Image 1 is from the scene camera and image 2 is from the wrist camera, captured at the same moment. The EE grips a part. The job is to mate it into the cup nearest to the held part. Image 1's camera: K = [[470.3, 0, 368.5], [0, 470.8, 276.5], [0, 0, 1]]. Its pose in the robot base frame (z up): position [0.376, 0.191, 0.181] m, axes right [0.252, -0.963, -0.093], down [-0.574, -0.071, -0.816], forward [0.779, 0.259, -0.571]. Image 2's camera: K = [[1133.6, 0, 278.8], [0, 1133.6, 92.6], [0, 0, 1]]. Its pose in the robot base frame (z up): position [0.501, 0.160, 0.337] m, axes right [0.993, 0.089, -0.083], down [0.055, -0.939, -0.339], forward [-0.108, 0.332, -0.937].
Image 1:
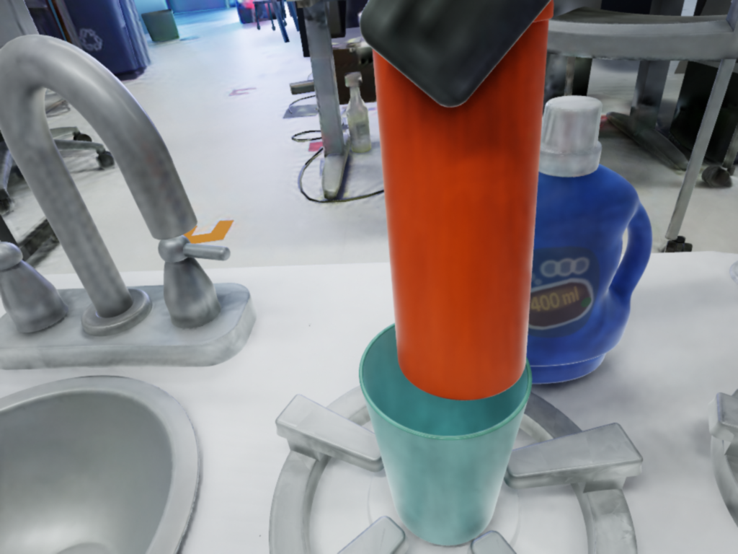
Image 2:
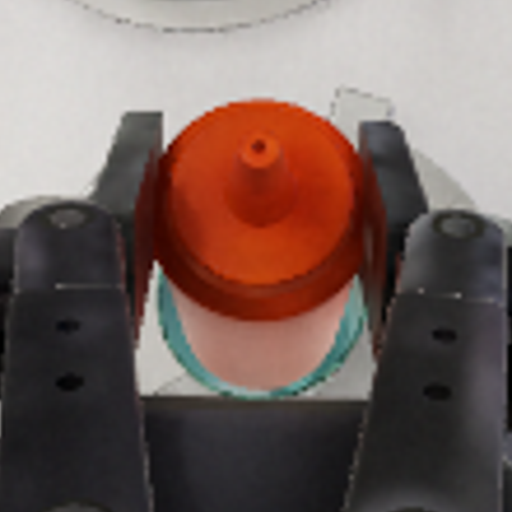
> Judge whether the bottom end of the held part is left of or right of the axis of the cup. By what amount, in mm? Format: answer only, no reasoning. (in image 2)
Right, 0.3 mm

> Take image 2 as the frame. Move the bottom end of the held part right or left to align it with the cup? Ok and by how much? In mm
Left, 0.3 mm

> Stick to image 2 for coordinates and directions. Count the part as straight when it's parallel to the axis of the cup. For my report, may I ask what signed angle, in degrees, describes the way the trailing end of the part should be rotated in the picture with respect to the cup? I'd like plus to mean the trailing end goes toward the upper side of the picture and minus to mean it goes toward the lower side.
-2°

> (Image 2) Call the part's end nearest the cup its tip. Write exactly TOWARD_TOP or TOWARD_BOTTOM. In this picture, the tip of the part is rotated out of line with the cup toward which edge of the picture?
TOWARD_BOTTOM

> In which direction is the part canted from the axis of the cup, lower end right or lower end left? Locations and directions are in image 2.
Left

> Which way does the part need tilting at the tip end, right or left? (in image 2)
Right

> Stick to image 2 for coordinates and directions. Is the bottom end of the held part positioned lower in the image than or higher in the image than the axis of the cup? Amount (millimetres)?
Lower, 4.8 mm

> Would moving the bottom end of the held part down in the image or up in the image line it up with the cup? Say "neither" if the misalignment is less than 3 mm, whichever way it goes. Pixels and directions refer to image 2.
Up
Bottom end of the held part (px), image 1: (460, 358)
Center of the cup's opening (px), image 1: (443, 366)
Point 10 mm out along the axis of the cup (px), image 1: (442, 340)
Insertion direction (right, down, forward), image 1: [0.09, 0.82, 0.57]
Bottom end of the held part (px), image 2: (260, 310)
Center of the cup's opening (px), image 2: (261, 291)
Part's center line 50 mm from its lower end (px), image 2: (260, 258)
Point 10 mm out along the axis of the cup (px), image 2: (256, 283)
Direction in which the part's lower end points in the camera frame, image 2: [-0.01, 0.37, 0.93]
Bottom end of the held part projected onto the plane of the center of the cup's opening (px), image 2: (262, 312)
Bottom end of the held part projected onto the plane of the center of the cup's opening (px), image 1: (460, 366)
